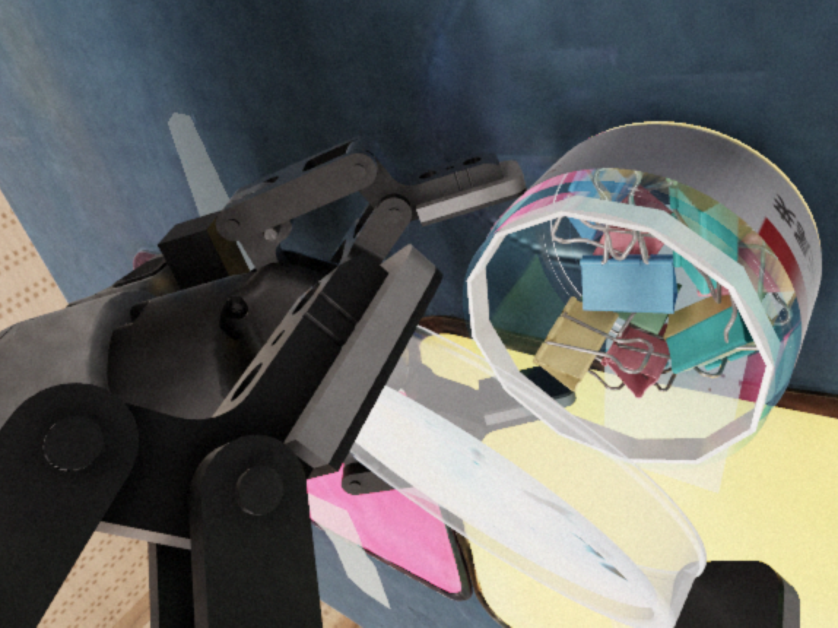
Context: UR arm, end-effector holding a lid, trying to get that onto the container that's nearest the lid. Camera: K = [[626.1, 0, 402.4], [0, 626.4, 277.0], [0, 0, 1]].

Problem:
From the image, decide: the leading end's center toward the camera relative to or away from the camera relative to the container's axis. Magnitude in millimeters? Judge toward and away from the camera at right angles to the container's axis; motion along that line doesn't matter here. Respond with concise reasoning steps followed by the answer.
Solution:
Leading end at [473, 439], container at [598, 349]
Gap along the axis ≈ 64.6 mm
Pushed straight on, it lands at [584, 290]
Its miss has a component of 41.3 px toward the camera
Scale that way ≈ 2.43 px/mm
Offset = 41.3 / 2.43 = 17.0 mm
=> Toward, 17.0 mm

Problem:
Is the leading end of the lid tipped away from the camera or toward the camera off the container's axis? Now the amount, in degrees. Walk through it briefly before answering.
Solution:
If it were straight, the lid would be seen about 58° from end-on
It's seen about 77° from end-on
Its back end leans 77 - 58 = 19° away from the camera, so its leading end points toward the camera
=> Toward, 19 degrees

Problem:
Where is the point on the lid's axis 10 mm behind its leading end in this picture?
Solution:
[451, 477]

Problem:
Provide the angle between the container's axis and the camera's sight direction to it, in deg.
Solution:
45 degrees

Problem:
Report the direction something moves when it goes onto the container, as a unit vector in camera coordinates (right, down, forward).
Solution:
[0.58, -0.52, 0.63]

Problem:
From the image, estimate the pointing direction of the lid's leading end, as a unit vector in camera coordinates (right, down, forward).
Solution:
[0.55, -0.75, 0.37]

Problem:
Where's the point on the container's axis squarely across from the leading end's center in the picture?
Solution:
[498, 505]

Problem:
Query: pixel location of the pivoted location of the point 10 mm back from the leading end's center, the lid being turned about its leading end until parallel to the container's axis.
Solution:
[451, 470]
